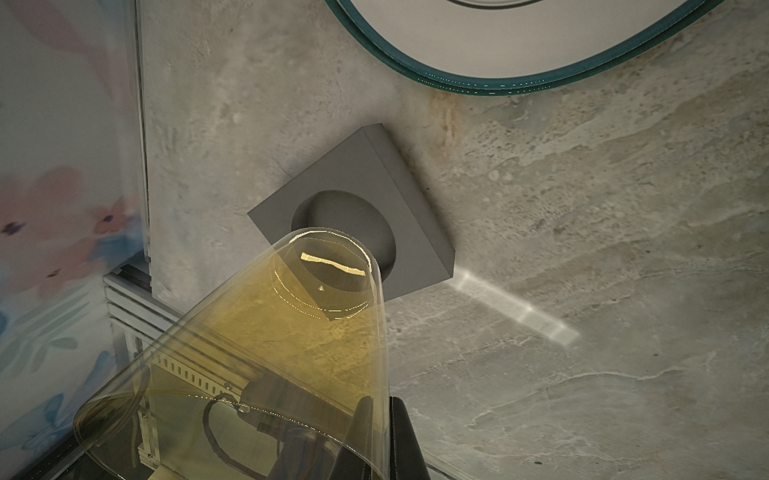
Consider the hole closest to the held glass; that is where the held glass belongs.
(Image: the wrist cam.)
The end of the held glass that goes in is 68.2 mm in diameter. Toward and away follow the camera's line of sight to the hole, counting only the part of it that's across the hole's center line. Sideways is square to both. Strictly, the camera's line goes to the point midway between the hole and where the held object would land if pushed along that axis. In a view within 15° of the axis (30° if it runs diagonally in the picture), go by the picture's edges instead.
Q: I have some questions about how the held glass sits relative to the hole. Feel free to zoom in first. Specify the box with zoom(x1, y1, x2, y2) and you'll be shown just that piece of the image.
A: zoom(70, 90, 460, 480)
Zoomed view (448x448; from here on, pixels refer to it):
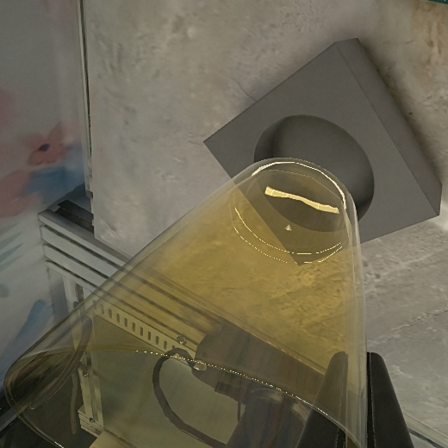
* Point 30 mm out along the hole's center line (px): (284, 207)
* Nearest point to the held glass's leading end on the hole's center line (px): (292, 198)
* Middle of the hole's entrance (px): (311, 178)
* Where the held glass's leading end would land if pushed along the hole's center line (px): (312, 190)
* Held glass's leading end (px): (294, 211)
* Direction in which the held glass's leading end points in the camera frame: [0.08, -0.51, 0.86]
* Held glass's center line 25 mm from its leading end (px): (278, 248)
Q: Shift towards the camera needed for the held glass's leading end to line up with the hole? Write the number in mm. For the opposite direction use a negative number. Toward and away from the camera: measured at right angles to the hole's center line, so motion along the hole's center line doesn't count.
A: 6
